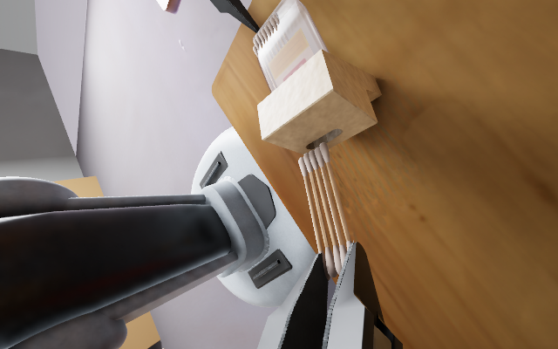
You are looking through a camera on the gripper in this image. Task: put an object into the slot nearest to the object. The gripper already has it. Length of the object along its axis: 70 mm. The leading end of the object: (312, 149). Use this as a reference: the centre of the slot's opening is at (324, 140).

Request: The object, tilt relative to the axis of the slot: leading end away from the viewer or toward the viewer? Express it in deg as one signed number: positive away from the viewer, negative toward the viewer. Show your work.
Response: If it were straight, the object would be seen about 64° from end-on
It's seen about 57° from end-on
Its tail end leans 64 - 57 = 7° toward the viewer, so its leading end points away from the viewer
So: 7
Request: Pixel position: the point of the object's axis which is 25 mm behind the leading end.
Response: (321, 187)
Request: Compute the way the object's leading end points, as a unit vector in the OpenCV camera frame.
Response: [-0.12, -0.87, 0.48]
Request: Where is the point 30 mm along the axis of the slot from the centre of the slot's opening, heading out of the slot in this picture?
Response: (336, 187)
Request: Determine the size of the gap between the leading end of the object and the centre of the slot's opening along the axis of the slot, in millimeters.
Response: 4.3
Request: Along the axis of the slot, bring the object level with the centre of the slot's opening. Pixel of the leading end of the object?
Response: (310, 143)
